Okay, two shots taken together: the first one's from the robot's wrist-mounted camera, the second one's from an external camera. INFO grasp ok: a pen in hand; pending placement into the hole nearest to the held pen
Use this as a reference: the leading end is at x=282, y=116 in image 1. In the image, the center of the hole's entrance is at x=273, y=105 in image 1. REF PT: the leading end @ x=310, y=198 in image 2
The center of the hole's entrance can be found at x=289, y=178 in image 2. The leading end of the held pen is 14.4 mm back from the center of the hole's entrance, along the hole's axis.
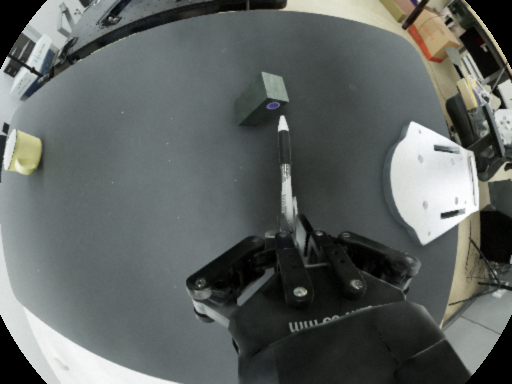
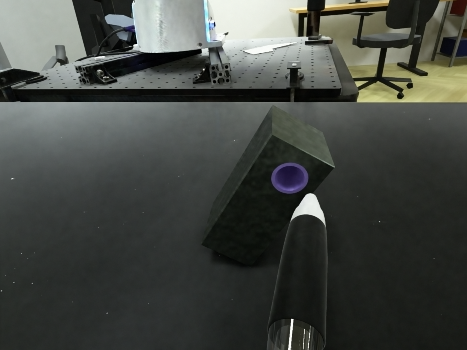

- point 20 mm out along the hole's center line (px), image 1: x=277, y=122
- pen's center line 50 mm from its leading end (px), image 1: x=285, y=161
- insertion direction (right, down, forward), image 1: [-0.17, -0.98, 0.07]
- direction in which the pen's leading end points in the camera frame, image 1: [-0.01, -0.98, 0.17]
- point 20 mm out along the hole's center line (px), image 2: x=292, y=210
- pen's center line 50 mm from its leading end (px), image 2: x=296, y=323
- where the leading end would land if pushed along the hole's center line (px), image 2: x=306, y=176
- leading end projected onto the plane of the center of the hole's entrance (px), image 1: x=279, y=104

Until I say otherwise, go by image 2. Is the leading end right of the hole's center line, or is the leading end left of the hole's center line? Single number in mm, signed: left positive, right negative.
-6.5

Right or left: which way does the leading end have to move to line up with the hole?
left

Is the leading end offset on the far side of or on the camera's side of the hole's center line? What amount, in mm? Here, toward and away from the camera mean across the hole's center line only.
camera's side, 0.1 mm

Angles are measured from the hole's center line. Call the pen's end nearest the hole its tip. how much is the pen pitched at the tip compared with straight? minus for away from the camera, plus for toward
-8°

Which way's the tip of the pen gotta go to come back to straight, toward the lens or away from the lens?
Toward

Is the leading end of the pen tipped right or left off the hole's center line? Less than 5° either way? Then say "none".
right

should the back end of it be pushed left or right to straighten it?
right
